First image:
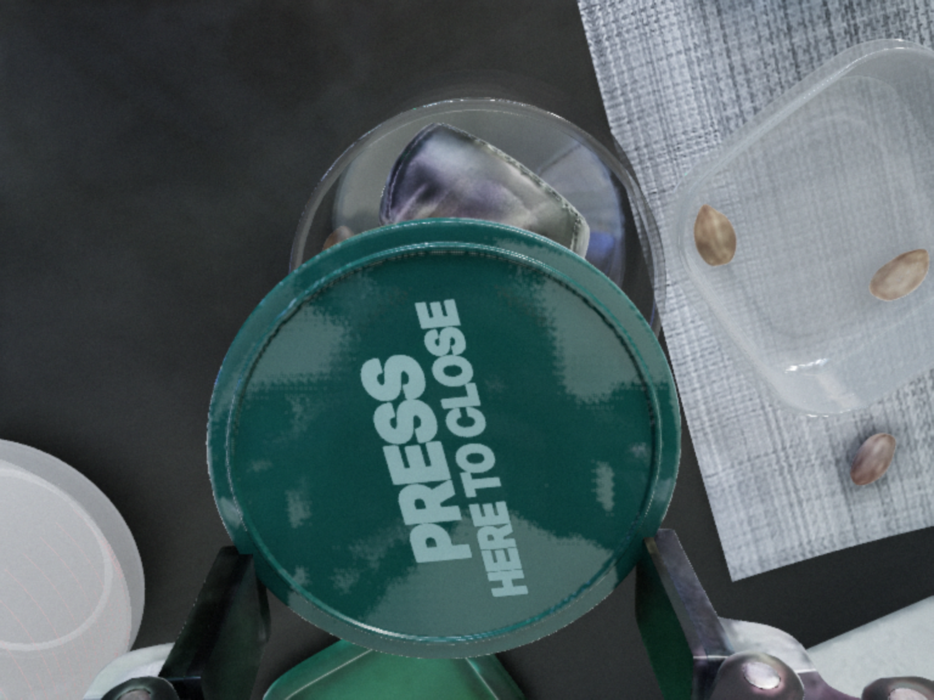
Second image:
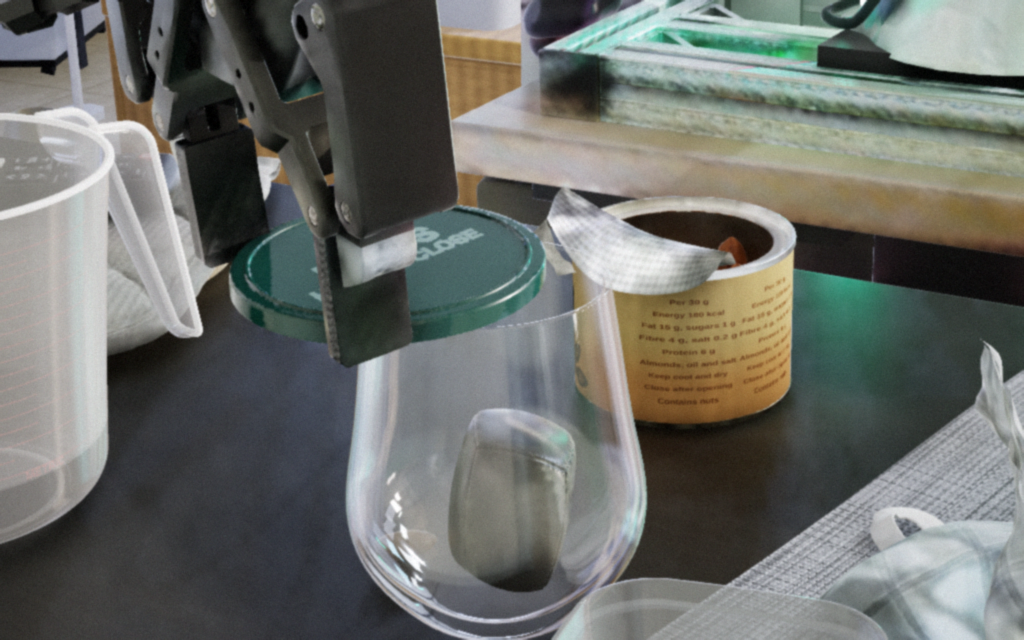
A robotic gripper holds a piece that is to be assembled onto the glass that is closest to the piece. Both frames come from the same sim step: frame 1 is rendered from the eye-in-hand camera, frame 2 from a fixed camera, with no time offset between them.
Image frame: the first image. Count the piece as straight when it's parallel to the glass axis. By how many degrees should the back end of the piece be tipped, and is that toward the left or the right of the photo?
2.0°, toward the left.

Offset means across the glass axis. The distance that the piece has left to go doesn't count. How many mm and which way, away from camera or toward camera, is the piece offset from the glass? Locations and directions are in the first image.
29.0 mm away from the camera.

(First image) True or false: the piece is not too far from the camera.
False

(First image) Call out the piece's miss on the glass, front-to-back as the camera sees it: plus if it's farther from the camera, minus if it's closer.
+29.0 mm

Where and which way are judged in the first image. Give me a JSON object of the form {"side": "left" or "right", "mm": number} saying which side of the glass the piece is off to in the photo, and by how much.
{"side": "left", "mm": 3.6}
